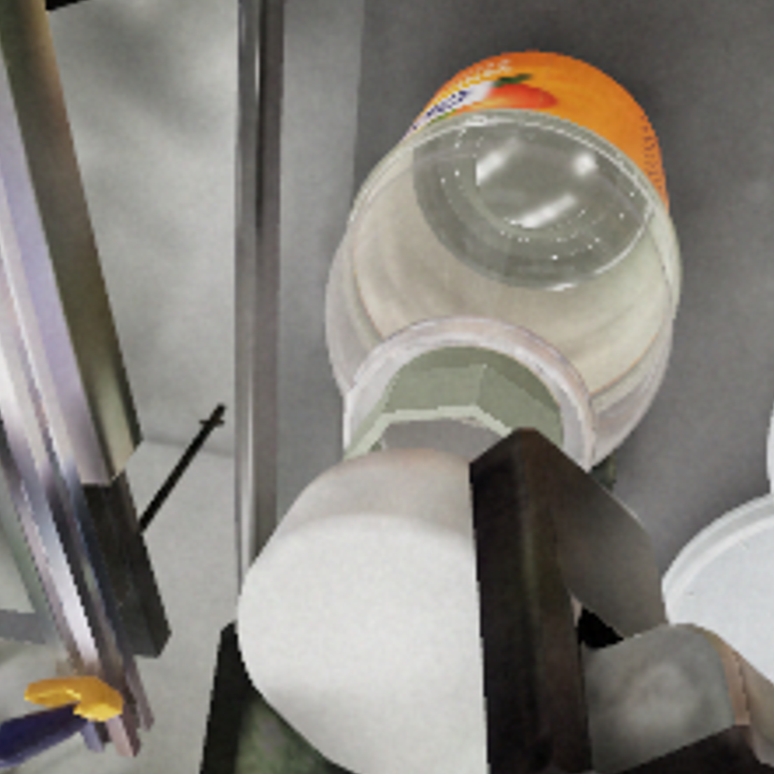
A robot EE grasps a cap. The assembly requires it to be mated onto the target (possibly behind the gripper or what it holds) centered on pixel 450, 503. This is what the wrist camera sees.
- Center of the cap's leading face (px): [431, 590]
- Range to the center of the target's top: 12.5 cm
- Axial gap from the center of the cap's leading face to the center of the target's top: 20.3 mm
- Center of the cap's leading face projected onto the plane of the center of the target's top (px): [460, 483]

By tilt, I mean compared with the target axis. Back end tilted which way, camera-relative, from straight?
Toward the camera.

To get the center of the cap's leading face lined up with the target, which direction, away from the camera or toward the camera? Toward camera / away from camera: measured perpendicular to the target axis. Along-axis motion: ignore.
Away

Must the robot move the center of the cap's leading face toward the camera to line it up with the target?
No

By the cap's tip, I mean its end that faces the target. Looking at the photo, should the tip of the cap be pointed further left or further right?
It should be pointed further left.

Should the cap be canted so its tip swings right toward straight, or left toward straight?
Left
